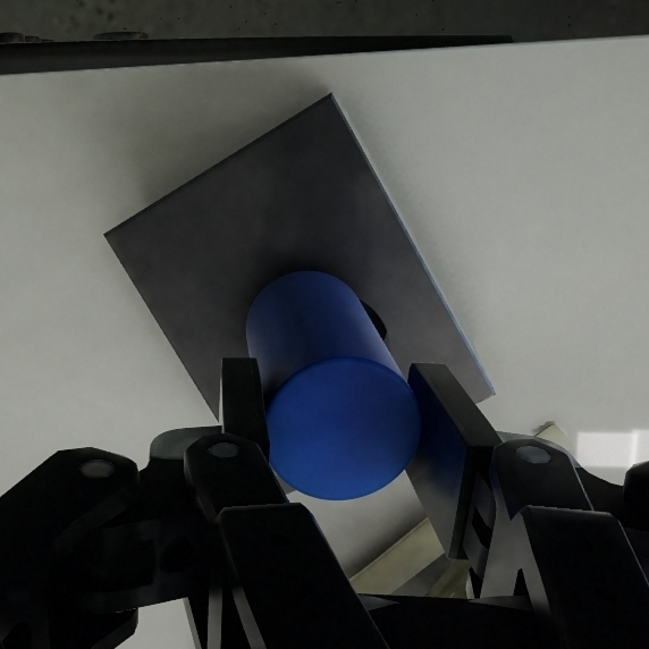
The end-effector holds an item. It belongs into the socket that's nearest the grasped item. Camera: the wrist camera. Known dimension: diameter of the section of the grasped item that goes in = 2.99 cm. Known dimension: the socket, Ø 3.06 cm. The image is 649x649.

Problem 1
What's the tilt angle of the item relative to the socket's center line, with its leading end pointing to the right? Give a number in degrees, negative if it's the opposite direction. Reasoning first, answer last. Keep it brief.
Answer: Leading end at [305, 328]
50 mm back along its center line: [333, 412]
If it were straight, that would be at [287, 388]
The difference has a component of 46.9 px to the right
At about 5.14 px/mm, that's 46.9 / 5.14 = 9.1 mm
Its rear end leans asin(9.1 / 50) = 10° that way, so its leading end points to the left
=> -10
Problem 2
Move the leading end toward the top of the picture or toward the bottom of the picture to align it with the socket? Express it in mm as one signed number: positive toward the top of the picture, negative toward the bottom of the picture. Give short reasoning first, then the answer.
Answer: Leading end at [305, 328], socket at [329, 350]
Gap along the axis ≈ 3.1 mm
Pushed straight in, it lands at [306, 325]
Its miss has a component of 24.8 px toward the top of the picture
Scale that way ≈ 3.82 px/mm
Offset = 24.8 / 3.82 = 6.5 mm
=> -6.5
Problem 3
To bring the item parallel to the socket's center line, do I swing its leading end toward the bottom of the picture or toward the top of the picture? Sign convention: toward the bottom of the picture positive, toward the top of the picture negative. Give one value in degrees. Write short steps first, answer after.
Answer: Leading end at [305, 328]
50 mm back along its center line: [333, 412]
If it were straight, that would be at [287, 388]
The difference has a component of 22.9 px toward the bottom of the picture
At about 4.85 px/mm, that's 22.9 / 4.85 = 4.7 mm
Its rear end leans asin(4.7 / 50) = 5° that way, so its leading end points toward the top of the picture
=> 5
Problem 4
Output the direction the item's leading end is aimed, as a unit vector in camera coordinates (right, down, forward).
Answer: [-0.02, -0.38, 0.93]
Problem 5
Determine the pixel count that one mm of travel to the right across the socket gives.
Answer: 4.0
